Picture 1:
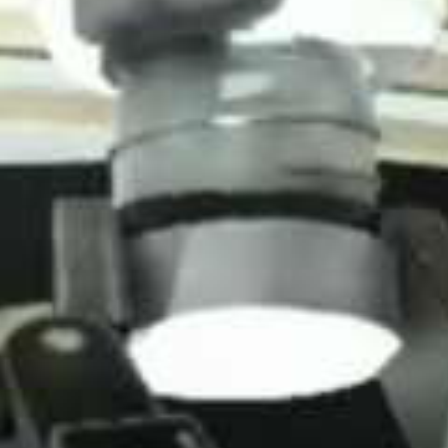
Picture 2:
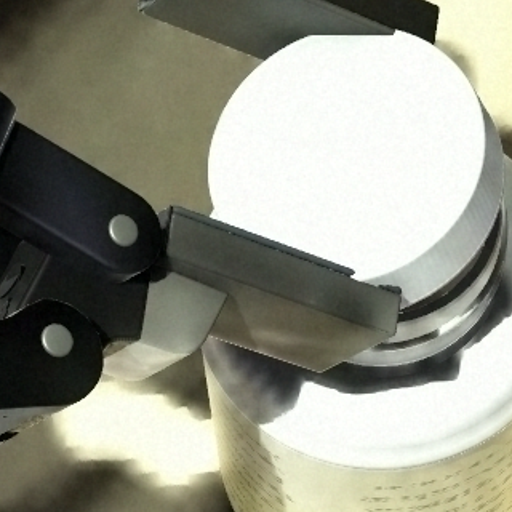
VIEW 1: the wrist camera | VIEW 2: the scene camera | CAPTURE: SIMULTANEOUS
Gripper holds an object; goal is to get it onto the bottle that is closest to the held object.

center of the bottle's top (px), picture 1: (245, 213)
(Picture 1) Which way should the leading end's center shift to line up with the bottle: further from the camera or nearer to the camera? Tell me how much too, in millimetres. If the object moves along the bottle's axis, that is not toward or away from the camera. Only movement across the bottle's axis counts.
1.8 mm further
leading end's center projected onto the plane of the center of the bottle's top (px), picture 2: (366, 211)
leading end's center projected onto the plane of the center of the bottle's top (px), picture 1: (246, 211)
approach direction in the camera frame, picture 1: [0.01, -1.00, 0.08]
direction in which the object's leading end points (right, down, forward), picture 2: [0.26, 0.41, 0.87]
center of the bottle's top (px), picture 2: (378, 212)
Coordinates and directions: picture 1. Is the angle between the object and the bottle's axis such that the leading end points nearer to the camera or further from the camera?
further
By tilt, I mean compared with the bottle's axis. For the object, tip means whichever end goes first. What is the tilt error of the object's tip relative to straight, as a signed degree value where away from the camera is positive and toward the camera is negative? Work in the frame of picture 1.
+13°
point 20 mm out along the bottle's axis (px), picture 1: (245, 365)
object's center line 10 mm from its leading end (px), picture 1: (249, 350)
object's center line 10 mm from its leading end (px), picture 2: (347, 155)
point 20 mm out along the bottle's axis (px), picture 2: (376, 152)
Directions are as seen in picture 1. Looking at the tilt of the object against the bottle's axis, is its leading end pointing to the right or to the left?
left
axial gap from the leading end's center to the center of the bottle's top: 8.5 mm
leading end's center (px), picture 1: (246, 276)
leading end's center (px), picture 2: (364, 187)
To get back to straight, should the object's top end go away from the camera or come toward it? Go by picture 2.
Toward
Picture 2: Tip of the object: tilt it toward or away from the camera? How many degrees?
Away, 2°
